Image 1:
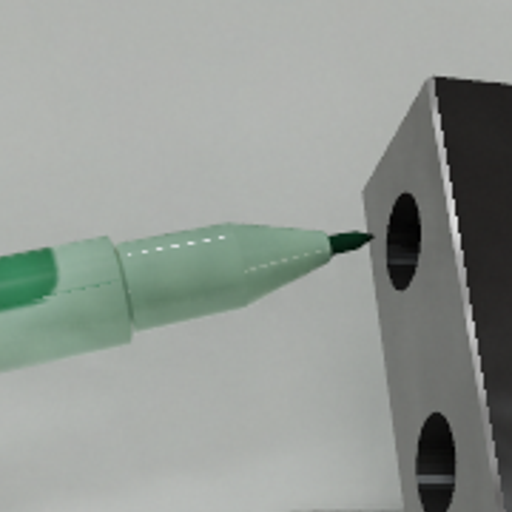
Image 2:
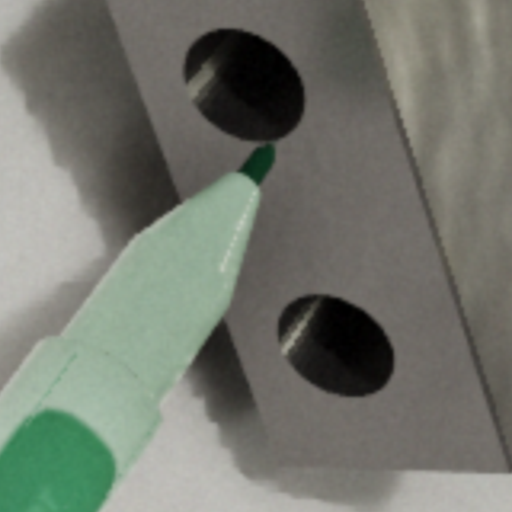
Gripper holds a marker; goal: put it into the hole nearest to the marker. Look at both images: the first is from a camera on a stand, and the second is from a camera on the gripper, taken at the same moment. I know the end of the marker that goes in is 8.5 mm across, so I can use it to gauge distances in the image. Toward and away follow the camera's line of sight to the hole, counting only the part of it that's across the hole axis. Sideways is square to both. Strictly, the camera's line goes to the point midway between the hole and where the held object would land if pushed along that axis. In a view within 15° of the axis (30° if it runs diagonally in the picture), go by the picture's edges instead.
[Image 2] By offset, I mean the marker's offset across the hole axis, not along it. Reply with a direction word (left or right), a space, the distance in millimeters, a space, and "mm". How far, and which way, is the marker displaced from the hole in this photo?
right 4.3 mm

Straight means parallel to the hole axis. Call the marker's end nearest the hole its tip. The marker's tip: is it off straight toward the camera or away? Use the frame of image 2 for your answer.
Toward, by 15.5°.

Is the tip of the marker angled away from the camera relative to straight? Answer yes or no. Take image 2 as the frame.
no

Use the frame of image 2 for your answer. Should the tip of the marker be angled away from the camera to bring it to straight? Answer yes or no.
yes
